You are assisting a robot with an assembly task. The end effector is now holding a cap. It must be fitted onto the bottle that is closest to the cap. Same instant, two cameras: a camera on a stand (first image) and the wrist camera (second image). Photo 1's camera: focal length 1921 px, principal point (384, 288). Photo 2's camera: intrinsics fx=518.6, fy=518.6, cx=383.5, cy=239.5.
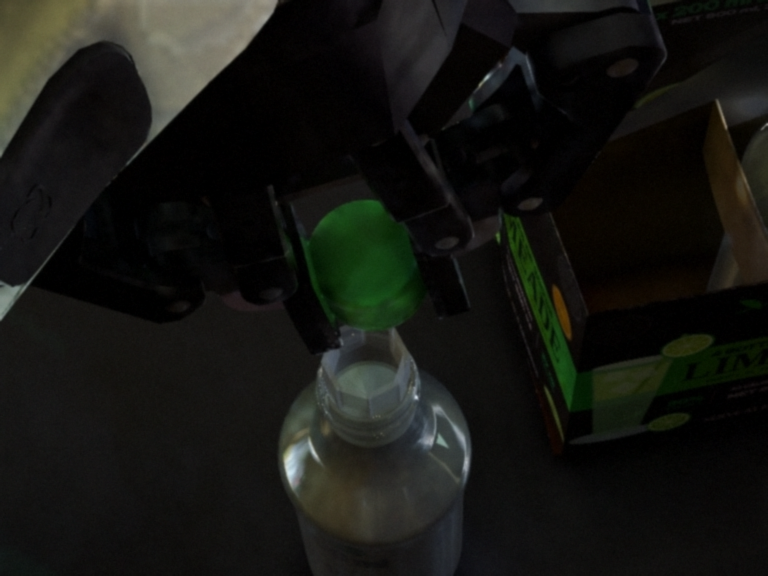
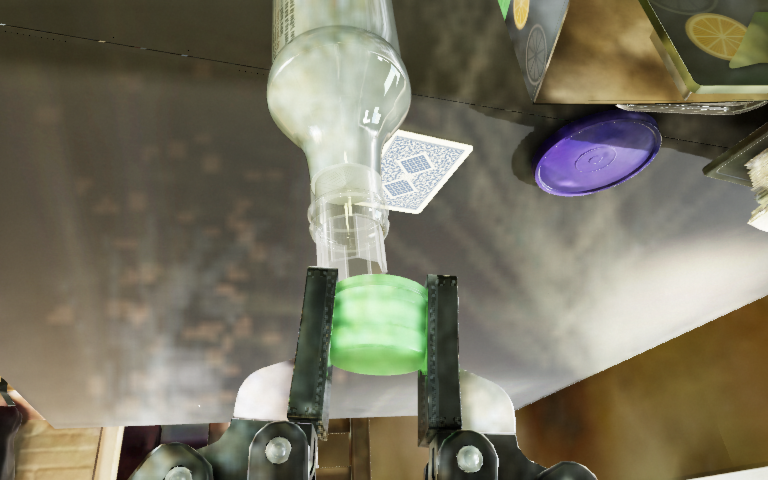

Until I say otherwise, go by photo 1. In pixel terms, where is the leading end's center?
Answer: (375, 279)
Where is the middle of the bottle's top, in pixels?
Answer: (365, 358)
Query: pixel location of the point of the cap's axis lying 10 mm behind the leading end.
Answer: (368, 263)
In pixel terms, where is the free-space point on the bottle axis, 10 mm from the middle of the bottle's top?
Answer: (363, 342)
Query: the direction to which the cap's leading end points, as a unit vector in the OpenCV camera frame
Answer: [0.16, 0.35, 0.92]
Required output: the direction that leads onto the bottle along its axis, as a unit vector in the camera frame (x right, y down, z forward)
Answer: [0.03, 0.39, 0.92]
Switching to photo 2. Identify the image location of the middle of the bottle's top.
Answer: (353, 271)
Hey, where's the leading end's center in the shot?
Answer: (379, 294)
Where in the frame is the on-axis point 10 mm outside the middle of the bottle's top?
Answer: (355, 304)
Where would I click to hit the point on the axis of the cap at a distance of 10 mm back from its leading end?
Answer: (378, 332)
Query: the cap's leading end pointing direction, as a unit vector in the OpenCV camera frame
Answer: [0.04, -0.87, 0.50]
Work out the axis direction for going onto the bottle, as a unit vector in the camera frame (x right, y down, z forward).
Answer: [-0.10, -0.86, 0.49]
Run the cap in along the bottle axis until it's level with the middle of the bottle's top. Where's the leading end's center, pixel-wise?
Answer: (375, 249)
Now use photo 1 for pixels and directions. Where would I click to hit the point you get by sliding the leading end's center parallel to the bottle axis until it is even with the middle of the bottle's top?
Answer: (377, 302)
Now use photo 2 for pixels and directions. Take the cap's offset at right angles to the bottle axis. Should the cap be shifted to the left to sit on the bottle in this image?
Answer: Yes
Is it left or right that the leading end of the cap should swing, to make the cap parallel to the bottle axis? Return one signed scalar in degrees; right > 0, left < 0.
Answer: -8
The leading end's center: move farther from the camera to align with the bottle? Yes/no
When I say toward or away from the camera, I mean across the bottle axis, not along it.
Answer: Yes
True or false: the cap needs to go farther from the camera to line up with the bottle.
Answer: True
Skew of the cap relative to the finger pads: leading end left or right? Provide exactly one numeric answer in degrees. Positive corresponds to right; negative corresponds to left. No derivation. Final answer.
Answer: 0
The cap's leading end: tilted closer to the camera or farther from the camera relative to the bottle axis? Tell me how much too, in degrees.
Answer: 0°
